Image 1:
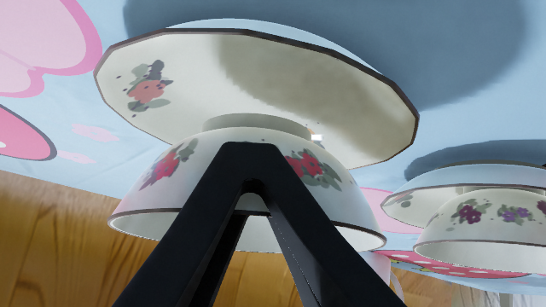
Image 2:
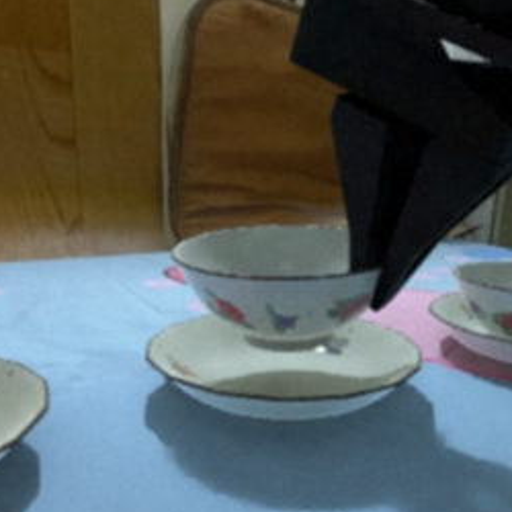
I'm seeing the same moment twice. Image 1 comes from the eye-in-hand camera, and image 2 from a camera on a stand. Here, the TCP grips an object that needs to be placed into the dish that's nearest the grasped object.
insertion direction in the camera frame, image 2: [-0.04, 0.96, 0.29]
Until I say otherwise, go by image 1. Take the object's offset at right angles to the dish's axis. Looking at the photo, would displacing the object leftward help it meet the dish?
Yes
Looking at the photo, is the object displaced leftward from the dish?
No
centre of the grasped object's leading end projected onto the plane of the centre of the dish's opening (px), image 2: x=289, y=345
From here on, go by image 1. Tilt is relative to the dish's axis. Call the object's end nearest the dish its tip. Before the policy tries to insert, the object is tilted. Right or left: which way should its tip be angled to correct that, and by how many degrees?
Right, 5 degrees
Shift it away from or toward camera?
Away
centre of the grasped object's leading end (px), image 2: x=289, y=333
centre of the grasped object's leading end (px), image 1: x=256, y=134
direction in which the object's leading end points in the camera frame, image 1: [0.06, -0.95, 0.31]
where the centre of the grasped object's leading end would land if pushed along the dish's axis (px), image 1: x=258, y=121
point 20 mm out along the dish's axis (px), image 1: x=246, y=174
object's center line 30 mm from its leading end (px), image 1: x=249, y=217
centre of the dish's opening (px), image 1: x=255, y=123
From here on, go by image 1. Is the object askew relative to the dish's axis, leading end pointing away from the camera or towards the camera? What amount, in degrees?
0°
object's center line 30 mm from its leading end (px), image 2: x=288, y=264
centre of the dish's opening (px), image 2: x=285, y=344
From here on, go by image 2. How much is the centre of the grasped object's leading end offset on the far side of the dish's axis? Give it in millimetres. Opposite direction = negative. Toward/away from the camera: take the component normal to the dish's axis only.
-1.9
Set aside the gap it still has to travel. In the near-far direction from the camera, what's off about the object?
It's too near the camera.
